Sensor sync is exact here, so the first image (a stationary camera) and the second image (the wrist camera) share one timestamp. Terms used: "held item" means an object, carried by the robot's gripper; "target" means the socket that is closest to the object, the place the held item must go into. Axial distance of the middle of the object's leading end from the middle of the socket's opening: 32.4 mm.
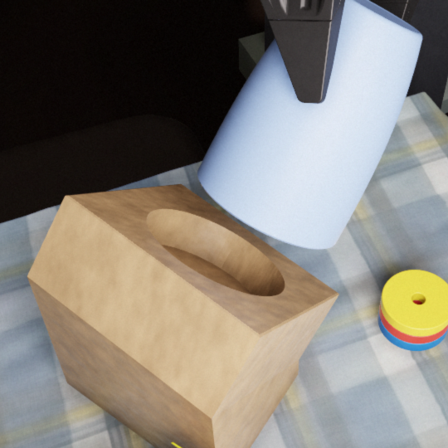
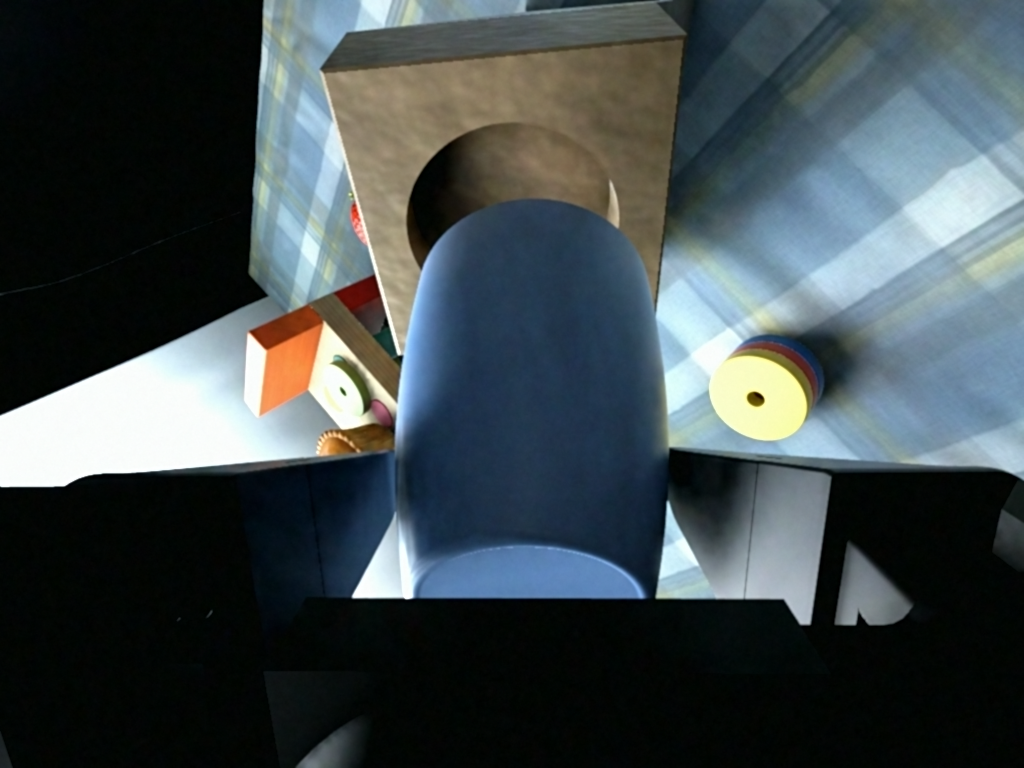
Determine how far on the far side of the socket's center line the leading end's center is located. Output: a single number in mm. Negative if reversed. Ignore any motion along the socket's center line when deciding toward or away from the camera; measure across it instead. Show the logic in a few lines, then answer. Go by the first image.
The first image: leading end at (267, 206), socket at (217, 250)
The second image: leading end at (533, 304), socket at (512, 231)
Let g be the gap along the axis, d the offset away from the first image's camera, and s the offset to the right in the first image
s ≈ 11.0 mm
In the first image it looks 31.1 mm out along the axis: 0.94 g + 0.34 d = 31.1
In the second image it looks 5.5 mm across the axis (right is positive): 0.94 d + 0.34 s = 5.5
Solving: g = 32.4 mm, d = 1.9 mm
=> +1.9
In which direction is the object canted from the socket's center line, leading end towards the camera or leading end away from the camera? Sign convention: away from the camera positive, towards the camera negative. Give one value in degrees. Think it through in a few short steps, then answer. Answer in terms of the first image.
If it were straight, the object would be seen about 75° from end-on
It's seen about 71° from end-on
Its rear end leans 75 - 71 = 4° towards the camera, so its leading end points away from the camera
=> +4
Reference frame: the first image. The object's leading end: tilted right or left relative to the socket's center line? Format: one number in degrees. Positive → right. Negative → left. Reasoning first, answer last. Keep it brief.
Leading end at (267, 206)
50 mm back along its center line: (315, 117)
If it were straight, that would be at (317, 117)
The difference has a component of 1.7 px left
At about 2.13 px/mm, that's 1.7 / 2.13 = 0.8 mm
Its rear end leans asin(0.8 / 50) = 1° that way, so its leading end points right
=> +1
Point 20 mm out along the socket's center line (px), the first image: (235, 217)
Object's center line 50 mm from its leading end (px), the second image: (531, 411)
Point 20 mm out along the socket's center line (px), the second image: (514, 260)
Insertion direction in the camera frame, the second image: [-0.02, -0.68, 0.73]
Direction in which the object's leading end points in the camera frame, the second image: [0.03, -0.69, 0.73]
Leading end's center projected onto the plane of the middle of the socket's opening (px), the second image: (528, 254)
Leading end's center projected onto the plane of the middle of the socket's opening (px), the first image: (237, 260)
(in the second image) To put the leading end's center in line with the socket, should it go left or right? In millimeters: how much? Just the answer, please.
Left, 5.3 mm
